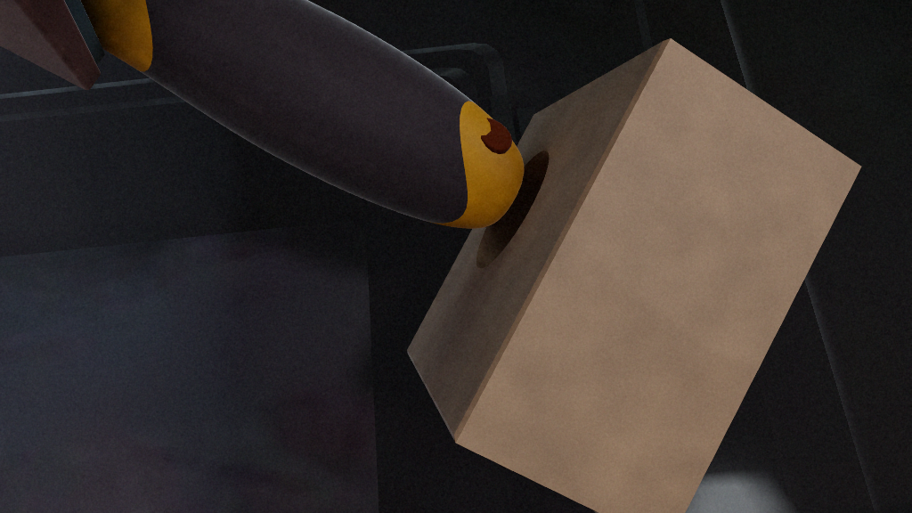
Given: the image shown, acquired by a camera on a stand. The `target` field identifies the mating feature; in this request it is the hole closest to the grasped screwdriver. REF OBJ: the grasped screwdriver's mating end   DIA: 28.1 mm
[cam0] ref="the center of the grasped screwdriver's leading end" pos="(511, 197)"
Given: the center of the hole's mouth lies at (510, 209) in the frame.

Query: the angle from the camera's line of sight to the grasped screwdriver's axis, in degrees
77°

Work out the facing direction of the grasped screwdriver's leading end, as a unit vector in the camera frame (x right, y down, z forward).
[0.87, 0.44, 0.19]

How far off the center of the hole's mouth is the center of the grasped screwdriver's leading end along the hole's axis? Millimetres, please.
1.5 mm

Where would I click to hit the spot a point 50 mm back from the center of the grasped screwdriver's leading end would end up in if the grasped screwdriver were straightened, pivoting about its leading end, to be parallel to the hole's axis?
(297, 73)

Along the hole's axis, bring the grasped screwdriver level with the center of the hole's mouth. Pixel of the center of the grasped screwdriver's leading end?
(517, 200)

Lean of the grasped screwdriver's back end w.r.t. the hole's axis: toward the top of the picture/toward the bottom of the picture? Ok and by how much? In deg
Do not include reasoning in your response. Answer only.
Down, 2°

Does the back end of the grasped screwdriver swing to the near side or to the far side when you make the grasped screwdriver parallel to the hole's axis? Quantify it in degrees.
Far side, 1°

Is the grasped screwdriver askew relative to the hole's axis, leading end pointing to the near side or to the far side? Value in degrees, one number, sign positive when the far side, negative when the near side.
1
